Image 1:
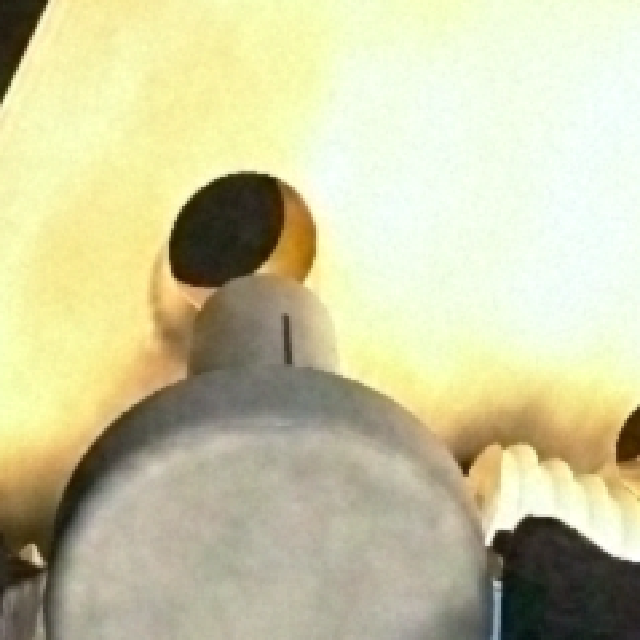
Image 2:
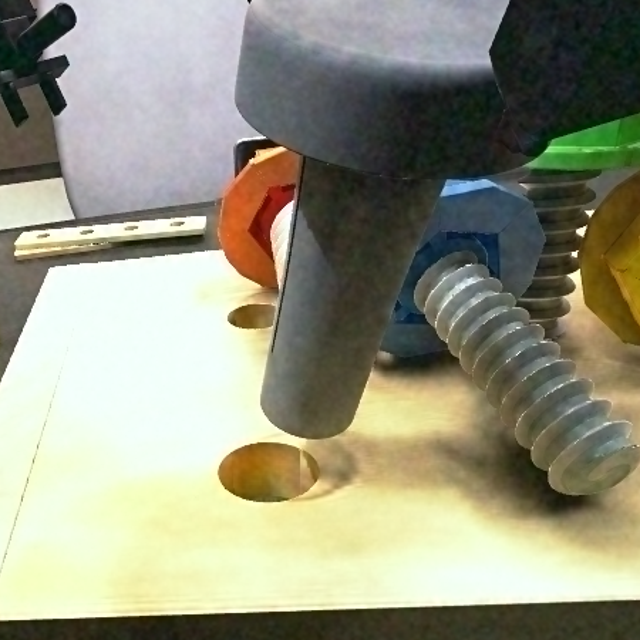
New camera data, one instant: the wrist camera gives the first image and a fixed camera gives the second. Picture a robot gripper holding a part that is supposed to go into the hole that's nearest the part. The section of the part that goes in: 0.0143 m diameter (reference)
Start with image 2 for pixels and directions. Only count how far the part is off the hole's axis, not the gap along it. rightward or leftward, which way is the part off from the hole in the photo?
rightward

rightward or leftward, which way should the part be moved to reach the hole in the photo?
leftward

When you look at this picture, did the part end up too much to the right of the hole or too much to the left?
right

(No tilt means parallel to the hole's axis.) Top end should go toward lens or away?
away

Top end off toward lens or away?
toward

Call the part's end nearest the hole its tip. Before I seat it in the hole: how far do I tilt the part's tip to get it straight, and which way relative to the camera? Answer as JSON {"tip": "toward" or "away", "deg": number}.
{"tip": "toward", "deg": 11}

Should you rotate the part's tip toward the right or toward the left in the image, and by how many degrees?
Toward the right, 11°

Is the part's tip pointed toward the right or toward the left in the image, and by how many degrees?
Toward the left, 11°

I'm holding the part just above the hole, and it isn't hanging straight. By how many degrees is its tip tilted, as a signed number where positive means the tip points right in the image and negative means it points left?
-11°

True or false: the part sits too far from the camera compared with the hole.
True

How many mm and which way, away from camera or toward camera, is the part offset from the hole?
3 mm away from the camera.

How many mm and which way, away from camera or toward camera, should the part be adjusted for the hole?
3 mm toward the camera.
